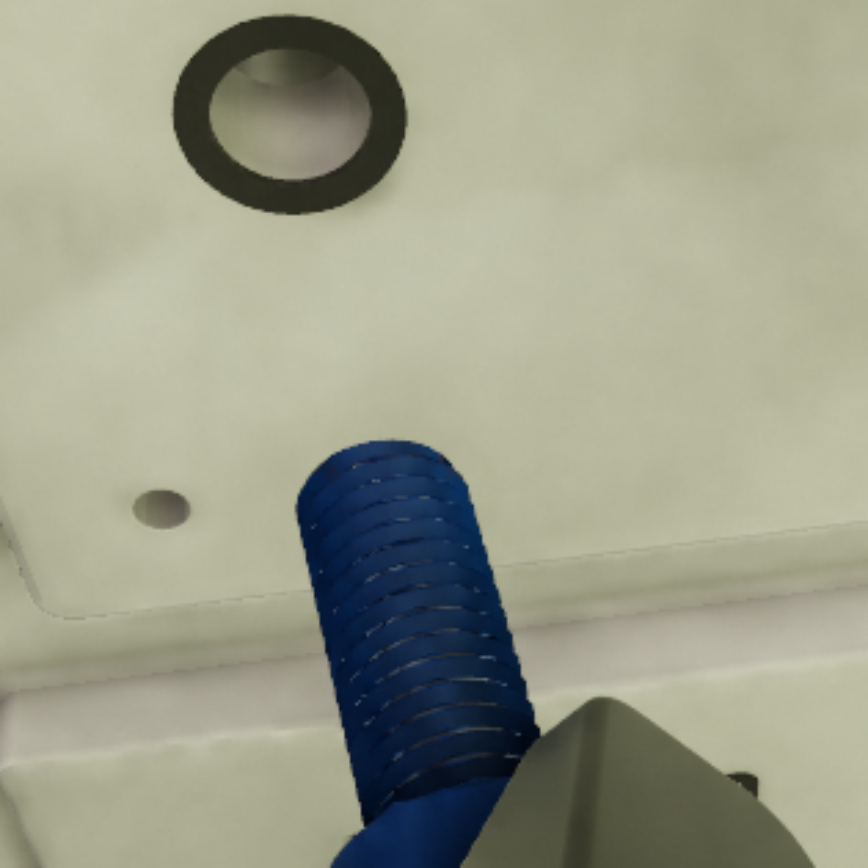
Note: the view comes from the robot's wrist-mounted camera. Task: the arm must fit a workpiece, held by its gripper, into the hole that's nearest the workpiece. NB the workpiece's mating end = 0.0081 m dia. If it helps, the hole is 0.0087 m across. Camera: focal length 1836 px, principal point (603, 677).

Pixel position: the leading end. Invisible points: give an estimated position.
(381, 500)
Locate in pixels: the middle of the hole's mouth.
(291, 119)
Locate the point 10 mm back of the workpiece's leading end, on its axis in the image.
(424, 666)
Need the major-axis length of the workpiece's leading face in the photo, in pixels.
174 px
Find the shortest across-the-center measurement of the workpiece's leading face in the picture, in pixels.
117 px
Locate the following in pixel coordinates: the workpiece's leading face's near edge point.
(378, 439)
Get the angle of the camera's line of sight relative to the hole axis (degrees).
34.4°
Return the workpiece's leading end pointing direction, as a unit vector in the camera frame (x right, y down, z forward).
[-0.25, -0.78, 0.57]
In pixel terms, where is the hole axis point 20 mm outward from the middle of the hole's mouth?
(308, 362)
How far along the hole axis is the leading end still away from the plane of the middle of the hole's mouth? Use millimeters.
28 mm
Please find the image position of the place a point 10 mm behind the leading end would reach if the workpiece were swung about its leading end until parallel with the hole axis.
(398, 665)
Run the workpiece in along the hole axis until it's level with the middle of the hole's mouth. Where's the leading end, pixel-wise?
(345, 142)
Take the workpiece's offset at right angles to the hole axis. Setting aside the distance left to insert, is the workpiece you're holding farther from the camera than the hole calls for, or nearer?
Farther
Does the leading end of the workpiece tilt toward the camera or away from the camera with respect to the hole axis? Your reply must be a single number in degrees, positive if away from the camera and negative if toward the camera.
-1.5
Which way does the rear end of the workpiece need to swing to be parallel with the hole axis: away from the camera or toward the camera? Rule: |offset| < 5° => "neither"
neither
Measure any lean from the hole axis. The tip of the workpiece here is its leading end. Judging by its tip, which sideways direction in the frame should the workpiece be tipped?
Right
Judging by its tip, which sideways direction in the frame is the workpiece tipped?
Left
